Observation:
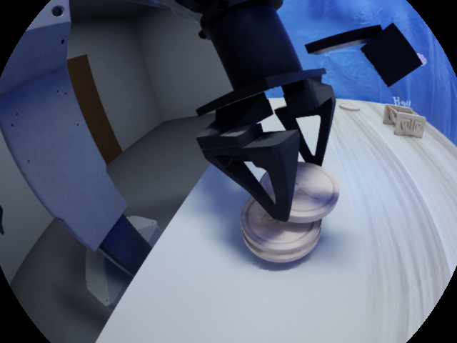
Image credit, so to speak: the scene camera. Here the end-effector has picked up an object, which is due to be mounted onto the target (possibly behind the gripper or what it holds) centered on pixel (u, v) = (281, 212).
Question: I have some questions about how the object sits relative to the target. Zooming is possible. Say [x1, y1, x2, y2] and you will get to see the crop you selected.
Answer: [210, 70, 420, 280]
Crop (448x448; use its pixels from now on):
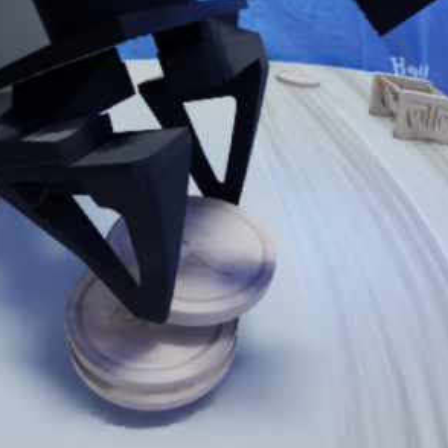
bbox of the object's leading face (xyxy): [104, 208, 272, 327]
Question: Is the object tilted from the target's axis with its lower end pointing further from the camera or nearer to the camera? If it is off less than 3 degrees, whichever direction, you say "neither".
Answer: neither
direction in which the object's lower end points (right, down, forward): [0.19, 0.81, 0.56]
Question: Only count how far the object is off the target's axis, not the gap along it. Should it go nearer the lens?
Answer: Yes
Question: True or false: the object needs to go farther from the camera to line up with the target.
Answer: False
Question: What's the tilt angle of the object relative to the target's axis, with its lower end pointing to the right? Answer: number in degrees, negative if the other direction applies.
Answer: 0
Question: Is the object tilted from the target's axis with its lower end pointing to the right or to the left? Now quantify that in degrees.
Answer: 0 degrees
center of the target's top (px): x=152, y=304
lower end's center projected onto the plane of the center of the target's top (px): x=188, y=274
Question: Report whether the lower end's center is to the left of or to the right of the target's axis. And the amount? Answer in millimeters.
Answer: 15.4 mm right
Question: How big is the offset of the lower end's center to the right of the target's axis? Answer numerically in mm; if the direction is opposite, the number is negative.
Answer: 15.4
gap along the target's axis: 10.8 mm
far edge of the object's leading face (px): x=189, y=208
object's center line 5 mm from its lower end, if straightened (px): x=190, y=249
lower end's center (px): x=189, y=257
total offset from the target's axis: 25.0 mm
